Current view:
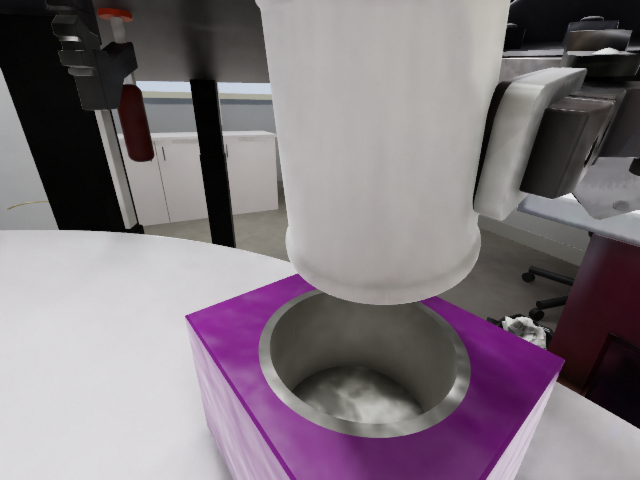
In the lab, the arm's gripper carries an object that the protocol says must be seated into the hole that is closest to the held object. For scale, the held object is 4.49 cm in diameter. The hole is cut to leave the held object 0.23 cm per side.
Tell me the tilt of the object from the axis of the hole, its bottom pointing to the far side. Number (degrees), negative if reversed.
+15

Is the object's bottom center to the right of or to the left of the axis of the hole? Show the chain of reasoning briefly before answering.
Bottom at (377, 238), hole at (360, 338)
Gap along the axis ≈ 28.6 mm
Pushed straight in, it lands at (369, 330)
Its miss has a component of 8.3 px right
Scale that way ≈ 3.63 px/mm
Offset = 8.3 / 3.63 = 2.3 mm
Final answer: right

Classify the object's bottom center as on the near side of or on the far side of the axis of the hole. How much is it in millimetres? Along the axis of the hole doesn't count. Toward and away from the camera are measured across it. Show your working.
Bottom at (377, 238), hole at (360, 338)
Gap along the axis ≈ 28.6 mm
Pushed straight in, it lands at (369, 330)
Its miss has a component of 8.6 px to the far side
Scale that way ≈ 2.39 px/mm
Offset = 8.6 / 2.39 = 3.6 mm
Final answer: far side, 3.6 mm

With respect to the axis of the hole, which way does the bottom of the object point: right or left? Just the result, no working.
right
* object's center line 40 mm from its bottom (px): (375, 51)
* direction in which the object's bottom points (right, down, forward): [0.13, 0.79, 0.60]
